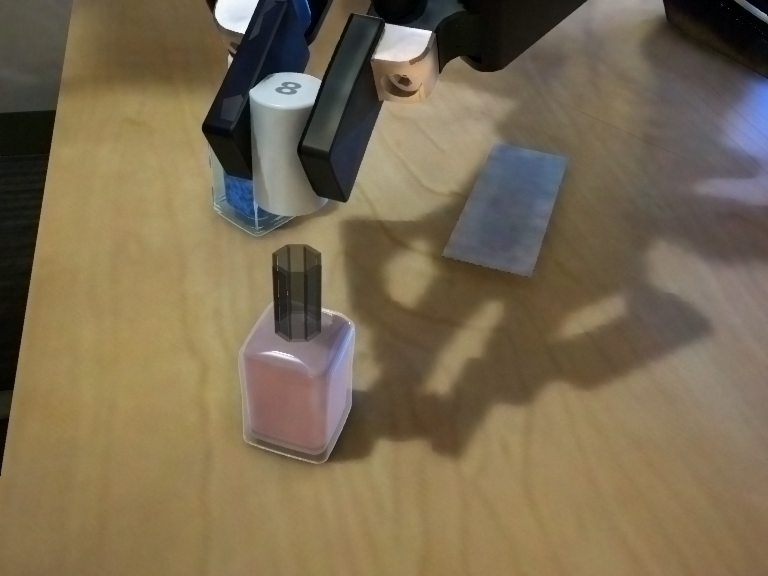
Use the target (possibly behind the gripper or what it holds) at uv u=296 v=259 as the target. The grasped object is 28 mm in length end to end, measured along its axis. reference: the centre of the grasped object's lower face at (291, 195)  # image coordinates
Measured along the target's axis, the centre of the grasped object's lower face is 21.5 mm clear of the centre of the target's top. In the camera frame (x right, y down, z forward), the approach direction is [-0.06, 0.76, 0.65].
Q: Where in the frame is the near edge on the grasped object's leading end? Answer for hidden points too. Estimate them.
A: (291, 216)
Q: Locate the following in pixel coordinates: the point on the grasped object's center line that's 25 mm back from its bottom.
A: (289, 98)
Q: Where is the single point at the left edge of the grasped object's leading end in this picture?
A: (253, 195)
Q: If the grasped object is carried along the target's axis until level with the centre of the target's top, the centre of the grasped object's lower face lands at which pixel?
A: (292, 265)
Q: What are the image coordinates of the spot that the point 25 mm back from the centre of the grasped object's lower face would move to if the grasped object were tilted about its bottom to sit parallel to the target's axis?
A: (289, 99)
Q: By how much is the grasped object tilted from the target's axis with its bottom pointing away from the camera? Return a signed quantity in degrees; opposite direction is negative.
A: -1
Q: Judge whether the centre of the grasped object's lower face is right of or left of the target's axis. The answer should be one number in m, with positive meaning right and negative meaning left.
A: -0.001
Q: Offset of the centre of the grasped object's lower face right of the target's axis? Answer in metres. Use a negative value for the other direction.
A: -0.001
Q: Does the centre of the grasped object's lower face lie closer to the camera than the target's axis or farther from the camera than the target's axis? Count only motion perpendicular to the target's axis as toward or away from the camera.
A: closer
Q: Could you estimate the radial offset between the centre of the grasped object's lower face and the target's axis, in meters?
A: 0.003 m
